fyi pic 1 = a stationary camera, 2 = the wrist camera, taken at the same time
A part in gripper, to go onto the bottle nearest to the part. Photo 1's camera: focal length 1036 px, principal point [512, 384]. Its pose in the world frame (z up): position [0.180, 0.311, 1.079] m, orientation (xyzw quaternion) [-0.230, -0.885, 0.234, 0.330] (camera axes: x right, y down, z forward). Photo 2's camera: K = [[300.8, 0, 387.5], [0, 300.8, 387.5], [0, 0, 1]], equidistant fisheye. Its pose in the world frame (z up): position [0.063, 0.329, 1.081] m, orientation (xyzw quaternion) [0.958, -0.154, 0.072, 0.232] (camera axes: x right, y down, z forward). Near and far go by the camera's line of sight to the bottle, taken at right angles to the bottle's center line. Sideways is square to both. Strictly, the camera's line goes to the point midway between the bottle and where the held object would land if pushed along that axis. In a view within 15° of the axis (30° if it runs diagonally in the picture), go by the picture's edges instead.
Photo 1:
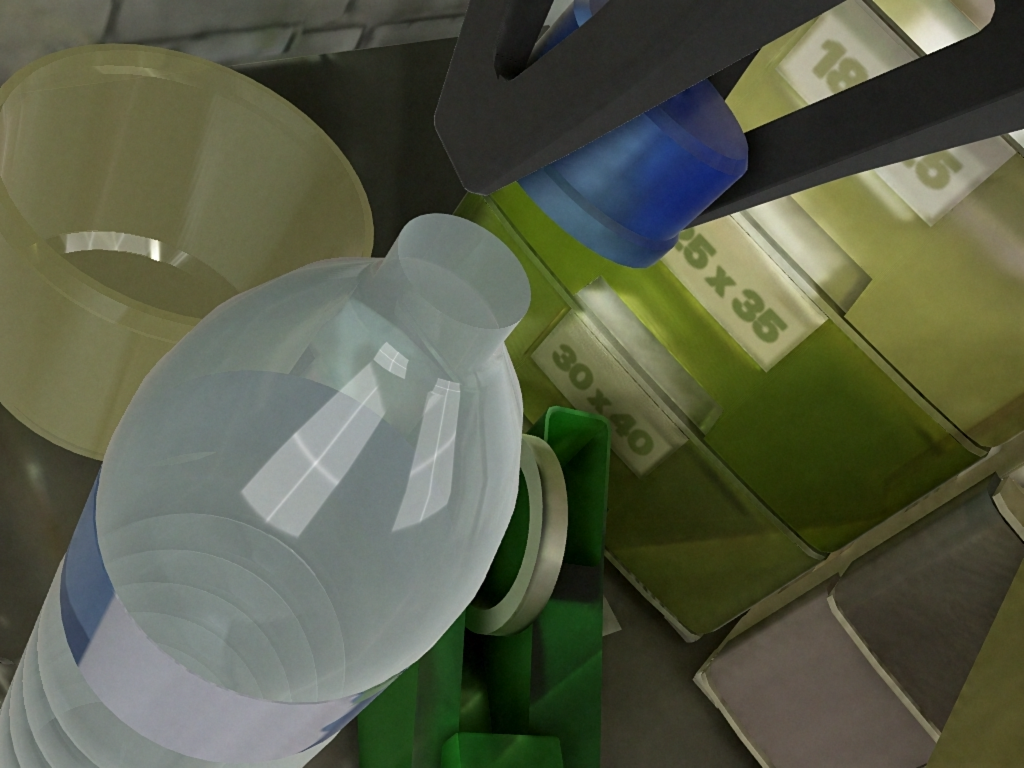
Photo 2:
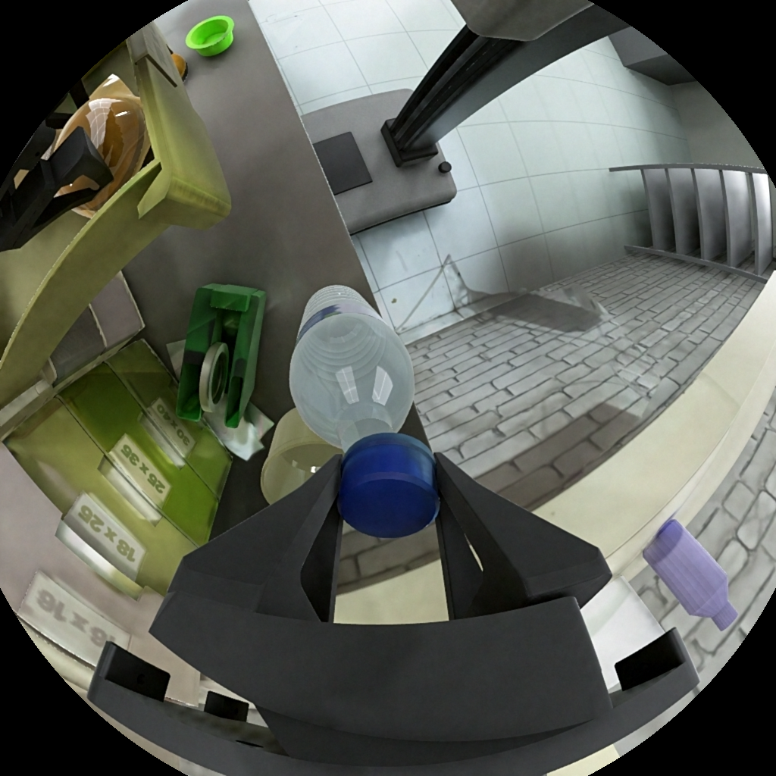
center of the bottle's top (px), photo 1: [466, 269]
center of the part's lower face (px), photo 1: [574, 174]
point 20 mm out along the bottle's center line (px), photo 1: [521, 190]
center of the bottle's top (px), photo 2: [368, 441]
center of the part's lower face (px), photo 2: [388, 471]
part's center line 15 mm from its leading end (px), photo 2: [388, 500]
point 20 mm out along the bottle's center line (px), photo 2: [375, 468]
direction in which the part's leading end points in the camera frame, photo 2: [0.01, -0.45, 0.89]
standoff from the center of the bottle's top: 33 mm
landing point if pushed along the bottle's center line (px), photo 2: [373, 424]
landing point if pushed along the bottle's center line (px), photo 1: [472, 313]

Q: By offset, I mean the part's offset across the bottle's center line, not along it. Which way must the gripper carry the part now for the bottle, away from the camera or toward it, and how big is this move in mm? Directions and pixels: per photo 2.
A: Away from the camera, 9 mm.

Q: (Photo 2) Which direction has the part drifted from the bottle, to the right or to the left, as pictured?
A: It has drifted to the right.

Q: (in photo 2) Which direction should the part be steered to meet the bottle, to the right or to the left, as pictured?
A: It should be steered to the left.

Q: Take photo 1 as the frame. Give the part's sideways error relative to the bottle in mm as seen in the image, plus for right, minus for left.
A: +5 mm
